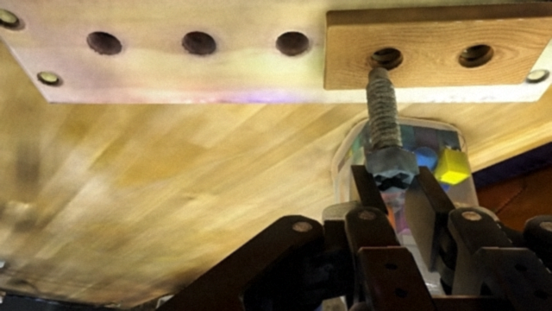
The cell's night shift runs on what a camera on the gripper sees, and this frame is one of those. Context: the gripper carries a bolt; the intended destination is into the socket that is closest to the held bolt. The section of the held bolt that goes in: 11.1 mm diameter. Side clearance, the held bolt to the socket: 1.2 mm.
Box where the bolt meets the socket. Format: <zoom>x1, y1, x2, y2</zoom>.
<zoom>310, 10, 440, 140</zoom>
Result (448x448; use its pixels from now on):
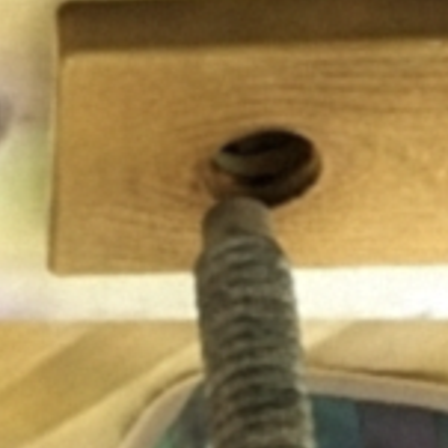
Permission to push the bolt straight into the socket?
No. Move the bolt 4.0 mm right and 2.2 mm toward the camera. Then slide it straight in.
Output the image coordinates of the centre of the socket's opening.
(263, 171)
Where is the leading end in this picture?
(235, 217)
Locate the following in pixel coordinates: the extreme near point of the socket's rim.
(258, 133)
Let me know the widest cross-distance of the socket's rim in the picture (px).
117 px
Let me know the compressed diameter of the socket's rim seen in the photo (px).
74 px
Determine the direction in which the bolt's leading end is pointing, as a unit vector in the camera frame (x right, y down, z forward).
[0.02, -0.86, 0.51]
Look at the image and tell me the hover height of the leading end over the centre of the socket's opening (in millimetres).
4.4 mm
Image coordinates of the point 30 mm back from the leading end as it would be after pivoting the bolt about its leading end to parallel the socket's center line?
(263, 429)
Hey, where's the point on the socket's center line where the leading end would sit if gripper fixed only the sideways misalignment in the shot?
(267, 200)
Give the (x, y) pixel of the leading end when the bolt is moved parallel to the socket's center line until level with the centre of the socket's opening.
(231, 189)
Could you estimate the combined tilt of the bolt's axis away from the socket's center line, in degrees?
1 deg
